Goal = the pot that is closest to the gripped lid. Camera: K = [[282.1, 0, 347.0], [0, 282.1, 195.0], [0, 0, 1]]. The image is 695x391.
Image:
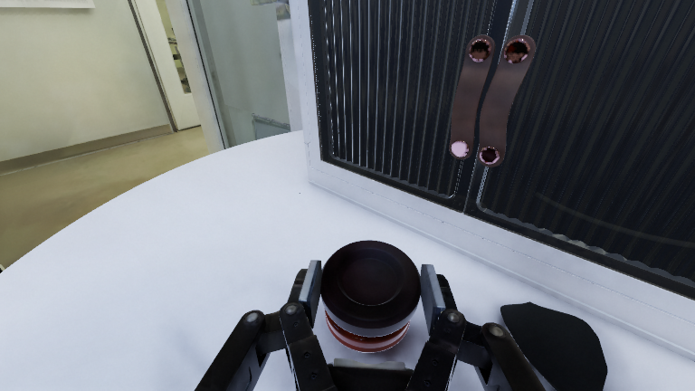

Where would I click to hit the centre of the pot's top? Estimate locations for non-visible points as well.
x=367, y=299

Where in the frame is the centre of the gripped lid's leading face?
x=369, y=289

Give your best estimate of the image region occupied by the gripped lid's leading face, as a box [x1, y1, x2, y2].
[321, 252, 418, 337]

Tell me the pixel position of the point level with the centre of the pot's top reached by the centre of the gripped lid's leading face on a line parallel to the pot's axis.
x=368, y=307

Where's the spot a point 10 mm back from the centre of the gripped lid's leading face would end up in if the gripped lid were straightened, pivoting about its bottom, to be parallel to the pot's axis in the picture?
x=369, y=279

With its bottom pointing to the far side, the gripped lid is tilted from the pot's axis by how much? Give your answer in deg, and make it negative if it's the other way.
6

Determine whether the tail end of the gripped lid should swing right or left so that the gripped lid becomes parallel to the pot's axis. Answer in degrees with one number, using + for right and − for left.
1

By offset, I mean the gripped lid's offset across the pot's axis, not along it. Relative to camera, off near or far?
Near
